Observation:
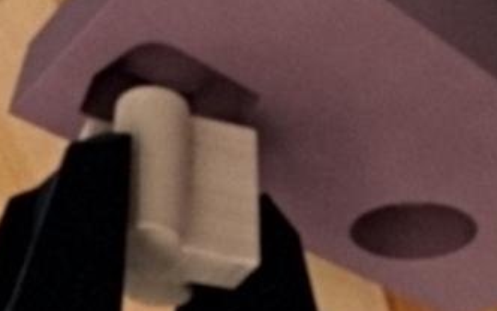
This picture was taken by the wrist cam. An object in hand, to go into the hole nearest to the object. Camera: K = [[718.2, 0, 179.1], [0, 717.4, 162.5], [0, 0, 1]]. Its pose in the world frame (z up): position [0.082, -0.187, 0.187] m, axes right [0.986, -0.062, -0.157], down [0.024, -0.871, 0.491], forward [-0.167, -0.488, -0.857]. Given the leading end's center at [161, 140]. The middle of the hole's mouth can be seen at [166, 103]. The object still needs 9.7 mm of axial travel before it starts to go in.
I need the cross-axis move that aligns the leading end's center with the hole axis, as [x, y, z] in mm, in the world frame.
[-0.6, -1.3, -0.7]
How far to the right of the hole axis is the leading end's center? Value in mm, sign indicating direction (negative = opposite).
0.2
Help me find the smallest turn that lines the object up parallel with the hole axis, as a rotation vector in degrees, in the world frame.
[-1, -4, -2]
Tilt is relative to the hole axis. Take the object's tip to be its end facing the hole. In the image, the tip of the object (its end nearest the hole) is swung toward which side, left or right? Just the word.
left
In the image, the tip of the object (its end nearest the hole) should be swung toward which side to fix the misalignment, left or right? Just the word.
right
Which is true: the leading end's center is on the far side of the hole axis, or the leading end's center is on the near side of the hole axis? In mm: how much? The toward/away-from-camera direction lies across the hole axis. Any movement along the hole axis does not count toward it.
1.6 mm to the near side
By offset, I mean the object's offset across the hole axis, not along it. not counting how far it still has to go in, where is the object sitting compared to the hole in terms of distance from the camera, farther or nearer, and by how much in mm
nearer, 1.6 mm
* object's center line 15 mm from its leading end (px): [156, 213]
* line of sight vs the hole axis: 53°
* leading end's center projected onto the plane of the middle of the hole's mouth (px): [167, 99]
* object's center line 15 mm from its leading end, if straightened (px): [150, 212]
